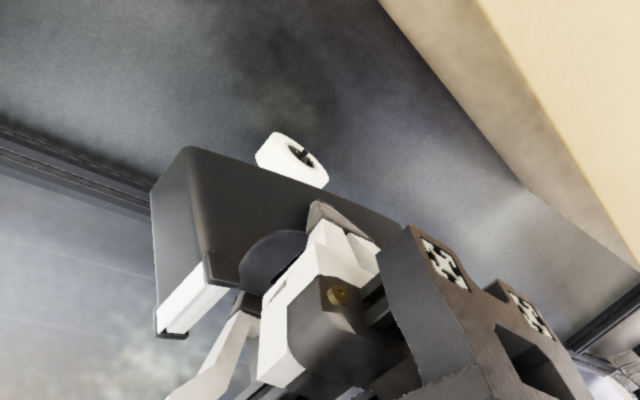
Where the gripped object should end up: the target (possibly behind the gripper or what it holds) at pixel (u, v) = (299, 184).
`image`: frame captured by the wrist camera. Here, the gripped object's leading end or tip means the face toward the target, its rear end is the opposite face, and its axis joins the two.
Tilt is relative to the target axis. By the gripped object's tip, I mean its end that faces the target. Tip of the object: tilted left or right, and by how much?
Left by 5°

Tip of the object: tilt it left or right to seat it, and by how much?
Right by 5°

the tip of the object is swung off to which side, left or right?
left

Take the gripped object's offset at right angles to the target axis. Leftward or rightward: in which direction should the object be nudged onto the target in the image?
Rightward

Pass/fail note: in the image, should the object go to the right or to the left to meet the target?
To the right

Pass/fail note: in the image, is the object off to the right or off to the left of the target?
Off to the left

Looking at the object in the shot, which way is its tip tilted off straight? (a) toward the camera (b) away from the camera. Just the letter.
a

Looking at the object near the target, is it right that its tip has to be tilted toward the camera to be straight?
No
